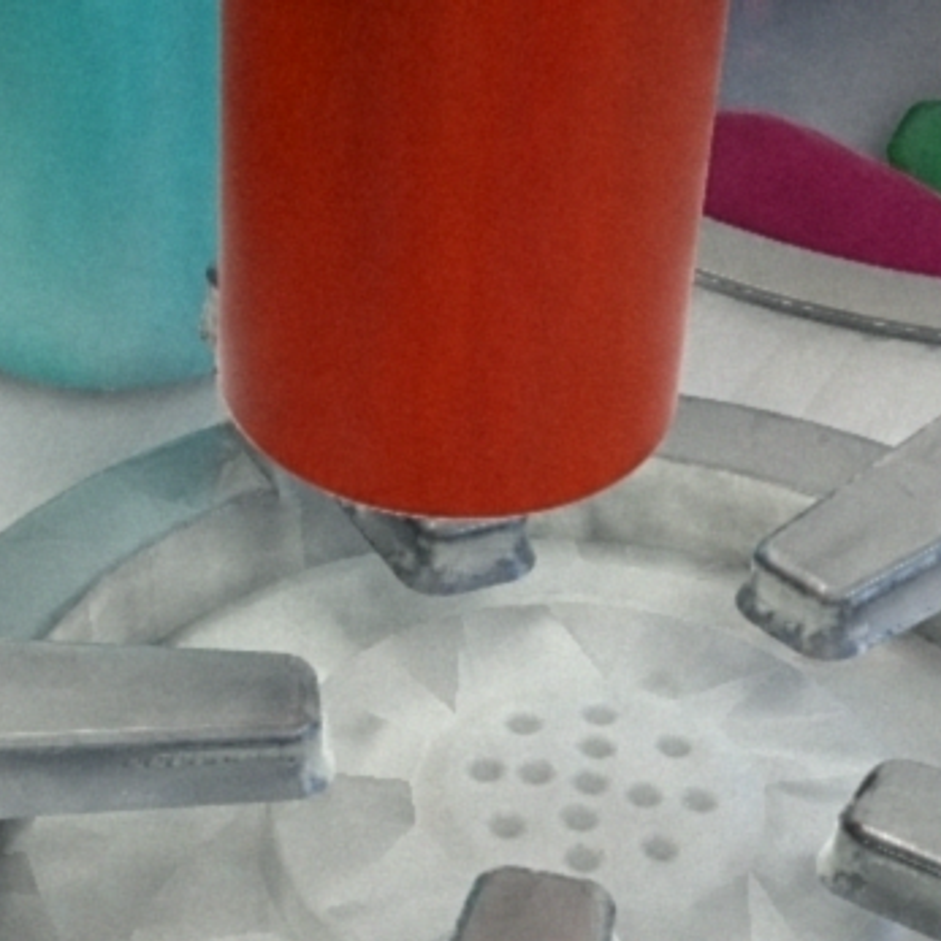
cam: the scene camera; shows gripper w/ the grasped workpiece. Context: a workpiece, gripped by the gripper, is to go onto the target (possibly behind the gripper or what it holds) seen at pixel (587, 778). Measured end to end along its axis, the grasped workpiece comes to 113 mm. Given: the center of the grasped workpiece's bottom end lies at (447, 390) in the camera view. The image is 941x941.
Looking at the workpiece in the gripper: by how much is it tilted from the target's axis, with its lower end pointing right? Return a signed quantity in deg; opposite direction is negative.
-1

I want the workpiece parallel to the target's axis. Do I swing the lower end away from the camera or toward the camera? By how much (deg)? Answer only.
toward, 1°

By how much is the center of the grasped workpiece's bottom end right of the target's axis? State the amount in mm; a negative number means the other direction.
-14

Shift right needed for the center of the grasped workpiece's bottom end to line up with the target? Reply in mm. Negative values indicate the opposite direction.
+14

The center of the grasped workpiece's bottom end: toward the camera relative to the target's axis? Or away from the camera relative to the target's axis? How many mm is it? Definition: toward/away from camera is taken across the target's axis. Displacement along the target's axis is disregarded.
away, 4 mm

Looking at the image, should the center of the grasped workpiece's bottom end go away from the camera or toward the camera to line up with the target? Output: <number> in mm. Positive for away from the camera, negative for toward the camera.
-4
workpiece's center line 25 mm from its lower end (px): (468, 85)
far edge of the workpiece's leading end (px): (461, 268)
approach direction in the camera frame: [-0.05, 0.69, 0.72]
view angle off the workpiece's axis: 57°
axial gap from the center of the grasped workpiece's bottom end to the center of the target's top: 34 mm
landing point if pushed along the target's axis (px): (431, 733)
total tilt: 2°
